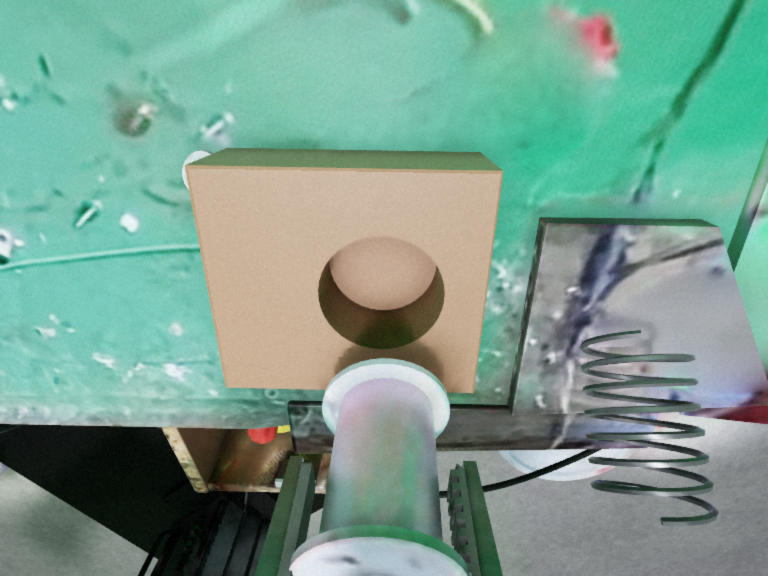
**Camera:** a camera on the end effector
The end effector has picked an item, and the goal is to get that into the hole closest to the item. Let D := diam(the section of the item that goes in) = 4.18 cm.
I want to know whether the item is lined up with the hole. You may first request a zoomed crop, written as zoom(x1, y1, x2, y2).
zoom(140, 116, 600, 576)
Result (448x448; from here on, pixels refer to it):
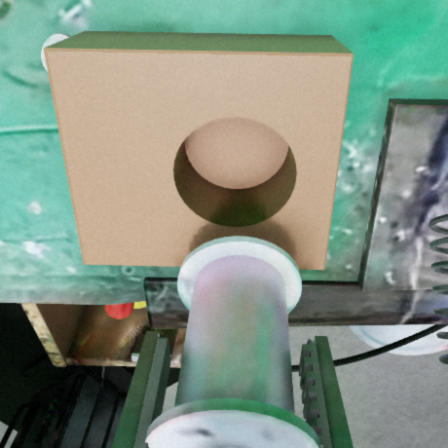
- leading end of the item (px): (239, 283)
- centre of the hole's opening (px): (234, 175)
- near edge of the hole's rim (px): (236, 116)
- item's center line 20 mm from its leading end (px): (238, 333)
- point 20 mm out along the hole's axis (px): (233, 204)
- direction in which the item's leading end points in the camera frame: [0.03, -0.52, 0.86]
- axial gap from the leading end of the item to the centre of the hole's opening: 19.4 mm
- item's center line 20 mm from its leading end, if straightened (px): (238, 329)
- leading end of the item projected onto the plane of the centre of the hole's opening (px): (240, 248)
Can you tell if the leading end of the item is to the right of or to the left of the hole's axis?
right
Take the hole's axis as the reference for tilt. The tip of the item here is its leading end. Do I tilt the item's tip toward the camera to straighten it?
No.
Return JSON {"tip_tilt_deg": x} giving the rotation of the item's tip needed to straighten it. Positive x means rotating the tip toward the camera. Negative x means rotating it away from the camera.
{"tip_tilt_deg": -5}
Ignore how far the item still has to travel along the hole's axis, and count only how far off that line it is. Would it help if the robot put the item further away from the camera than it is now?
No
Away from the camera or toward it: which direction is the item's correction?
Toward the camera.
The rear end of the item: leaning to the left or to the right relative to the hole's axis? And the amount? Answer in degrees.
0 degrees
